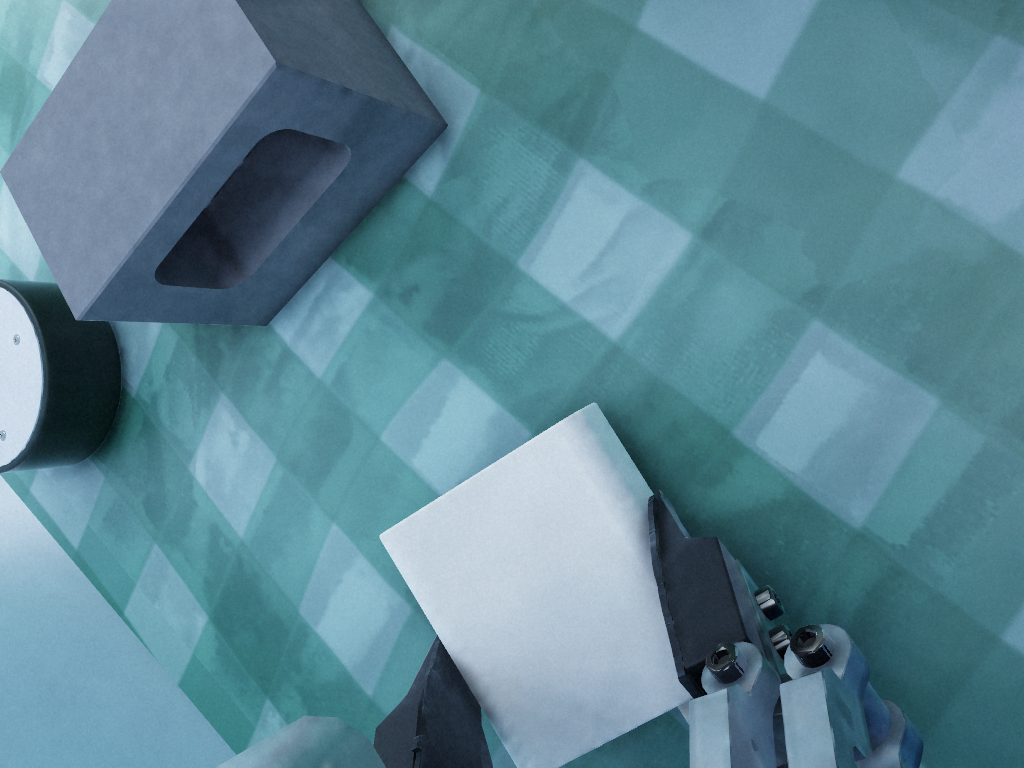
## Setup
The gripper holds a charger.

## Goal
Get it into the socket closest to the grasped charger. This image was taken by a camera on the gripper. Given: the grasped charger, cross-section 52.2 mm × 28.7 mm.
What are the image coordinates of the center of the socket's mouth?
(253, 215)

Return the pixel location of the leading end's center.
(488, 467)

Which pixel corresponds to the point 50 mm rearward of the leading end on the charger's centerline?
(611, 667)

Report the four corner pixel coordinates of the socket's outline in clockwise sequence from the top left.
(272, 123), (361, 149), (238, 290), (143, 283)

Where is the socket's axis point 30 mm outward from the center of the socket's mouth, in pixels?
(312, 312)

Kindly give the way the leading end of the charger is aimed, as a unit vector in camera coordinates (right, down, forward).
[-0.53, -0.85, 0.08]

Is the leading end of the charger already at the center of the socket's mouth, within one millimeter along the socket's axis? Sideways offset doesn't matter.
no

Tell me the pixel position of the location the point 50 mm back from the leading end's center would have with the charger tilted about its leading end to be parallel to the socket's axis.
(617, 671)

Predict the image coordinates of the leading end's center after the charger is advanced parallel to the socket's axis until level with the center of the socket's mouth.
(307, 183)

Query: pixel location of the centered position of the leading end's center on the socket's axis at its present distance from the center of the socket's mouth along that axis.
(429, 505)

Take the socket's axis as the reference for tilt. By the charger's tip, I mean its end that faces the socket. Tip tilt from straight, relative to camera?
12° toward the camera.

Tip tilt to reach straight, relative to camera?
12° away from the camera.

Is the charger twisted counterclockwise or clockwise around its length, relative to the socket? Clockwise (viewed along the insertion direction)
clockwise

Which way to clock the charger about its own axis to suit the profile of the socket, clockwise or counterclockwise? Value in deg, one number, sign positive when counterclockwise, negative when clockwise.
11

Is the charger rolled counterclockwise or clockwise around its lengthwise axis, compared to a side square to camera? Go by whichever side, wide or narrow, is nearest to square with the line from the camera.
counterclockwise

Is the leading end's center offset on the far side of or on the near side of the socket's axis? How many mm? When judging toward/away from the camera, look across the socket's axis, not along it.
near side, 1 mm

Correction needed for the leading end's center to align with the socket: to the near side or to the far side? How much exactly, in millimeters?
far side, 1 mm
